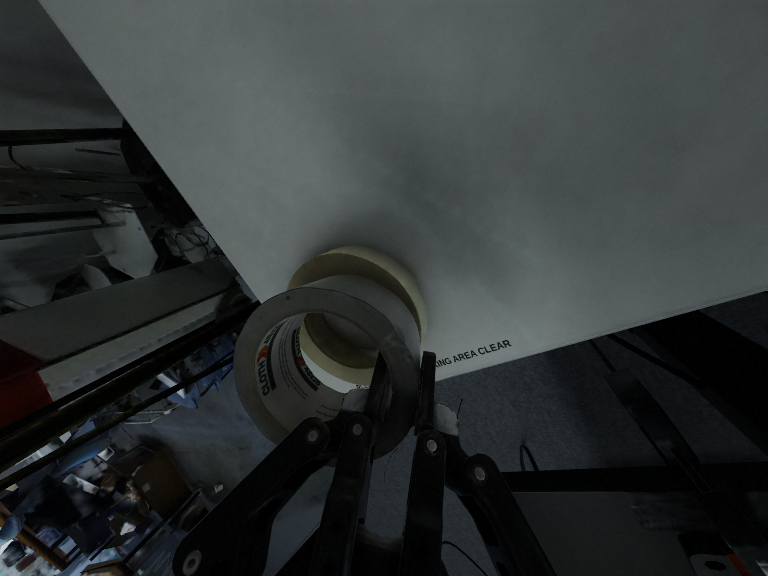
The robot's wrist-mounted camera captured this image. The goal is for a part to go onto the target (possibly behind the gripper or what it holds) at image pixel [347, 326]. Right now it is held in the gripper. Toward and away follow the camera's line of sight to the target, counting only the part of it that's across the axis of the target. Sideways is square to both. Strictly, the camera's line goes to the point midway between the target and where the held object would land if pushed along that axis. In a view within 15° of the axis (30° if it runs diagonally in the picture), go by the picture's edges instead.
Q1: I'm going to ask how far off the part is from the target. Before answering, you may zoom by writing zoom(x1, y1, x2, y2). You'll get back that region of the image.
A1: zoom(210, 110, 550, 450)
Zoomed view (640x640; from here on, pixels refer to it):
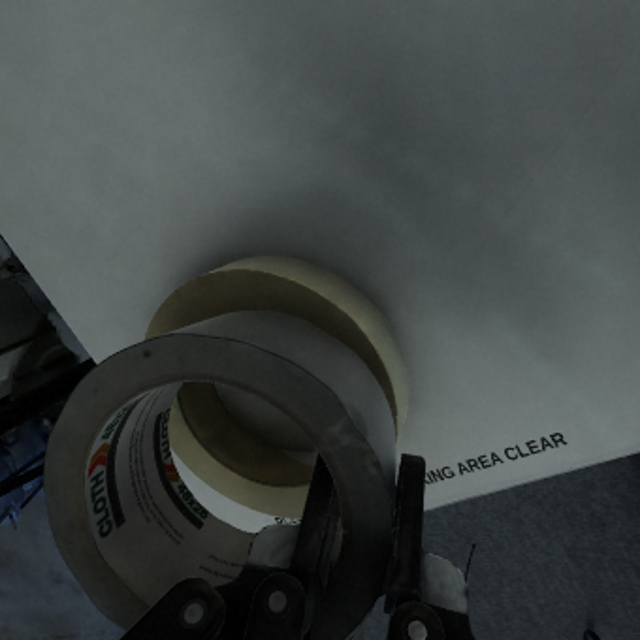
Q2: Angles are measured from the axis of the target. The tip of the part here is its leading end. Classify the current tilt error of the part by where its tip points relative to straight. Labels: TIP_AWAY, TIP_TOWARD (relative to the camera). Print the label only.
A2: TIP_AWAY
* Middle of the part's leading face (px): (261,442)
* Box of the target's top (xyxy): [140, 270, 397, 520]
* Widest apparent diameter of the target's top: 284 px
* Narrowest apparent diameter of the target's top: 221 px
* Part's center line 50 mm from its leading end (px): (206,516)
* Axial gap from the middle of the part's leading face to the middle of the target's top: 16 mm
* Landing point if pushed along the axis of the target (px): (278,420)
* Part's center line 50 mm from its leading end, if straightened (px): (184,542)
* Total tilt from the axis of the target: 14.6 degrees
